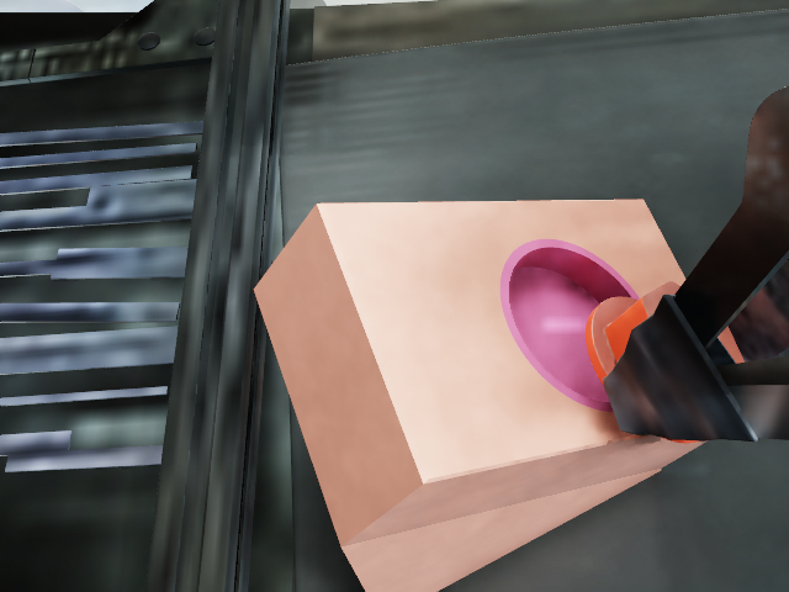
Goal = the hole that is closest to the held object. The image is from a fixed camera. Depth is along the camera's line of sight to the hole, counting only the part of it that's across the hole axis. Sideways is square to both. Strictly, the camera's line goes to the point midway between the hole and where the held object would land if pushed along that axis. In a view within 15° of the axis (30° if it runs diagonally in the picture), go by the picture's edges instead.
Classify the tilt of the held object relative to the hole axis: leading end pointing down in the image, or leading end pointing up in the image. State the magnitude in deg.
2.9° down
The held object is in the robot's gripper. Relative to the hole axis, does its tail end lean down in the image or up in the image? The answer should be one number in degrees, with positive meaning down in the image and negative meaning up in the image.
-2.9
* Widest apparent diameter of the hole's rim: 179 px
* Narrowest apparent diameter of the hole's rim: 113 px
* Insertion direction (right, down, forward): [-0.48, 0.51, 0.72]
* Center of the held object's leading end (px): (650, 371)
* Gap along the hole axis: 6 mm
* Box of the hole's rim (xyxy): [509, 247, 654, 402]
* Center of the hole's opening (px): (583, 321)
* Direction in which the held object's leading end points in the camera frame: [-0.50, 0.58, 0.64]
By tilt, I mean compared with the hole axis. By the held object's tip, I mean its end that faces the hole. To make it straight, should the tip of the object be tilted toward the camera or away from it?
The tip should be tilted 5.1° away from the camera.
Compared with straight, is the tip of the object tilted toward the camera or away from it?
The tip is tilted 5.1° toward the camera.
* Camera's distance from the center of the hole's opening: 22.2 cm
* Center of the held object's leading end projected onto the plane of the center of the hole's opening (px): (631, 384)
